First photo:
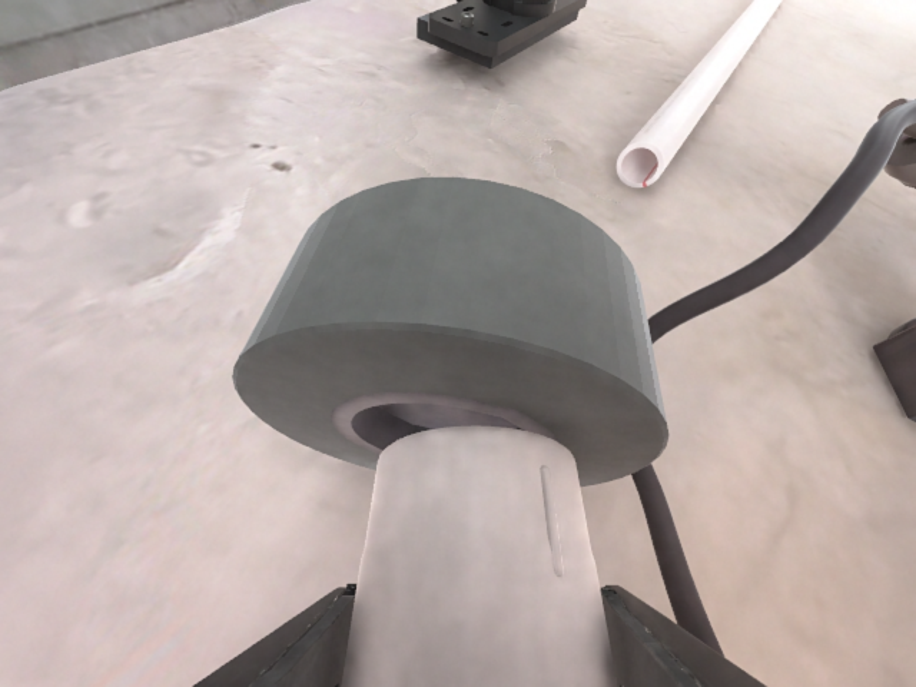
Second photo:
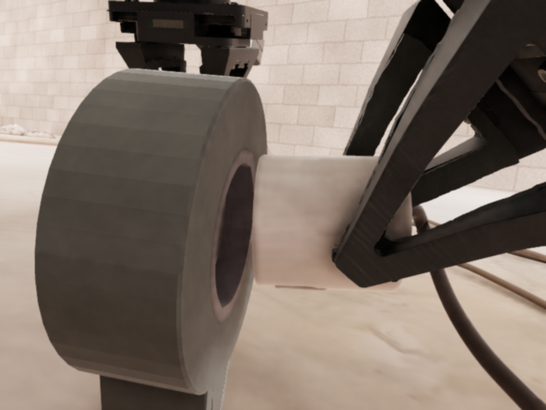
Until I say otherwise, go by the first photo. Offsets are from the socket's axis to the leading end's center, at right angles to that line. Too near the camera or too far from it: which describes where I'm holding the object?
Too near the camera.
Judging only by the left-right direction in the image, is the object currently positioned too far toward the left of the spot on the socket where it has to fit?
No
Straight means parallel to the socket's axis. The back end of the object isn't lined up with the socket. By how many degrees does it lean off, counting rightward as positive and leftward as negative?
+6°
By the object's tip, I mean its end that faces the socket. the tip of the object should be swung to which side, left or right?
right
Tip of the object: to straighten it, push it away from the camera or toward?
Toward
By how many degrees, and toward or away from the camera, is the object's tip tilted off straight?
5 degrees, away from the camera.
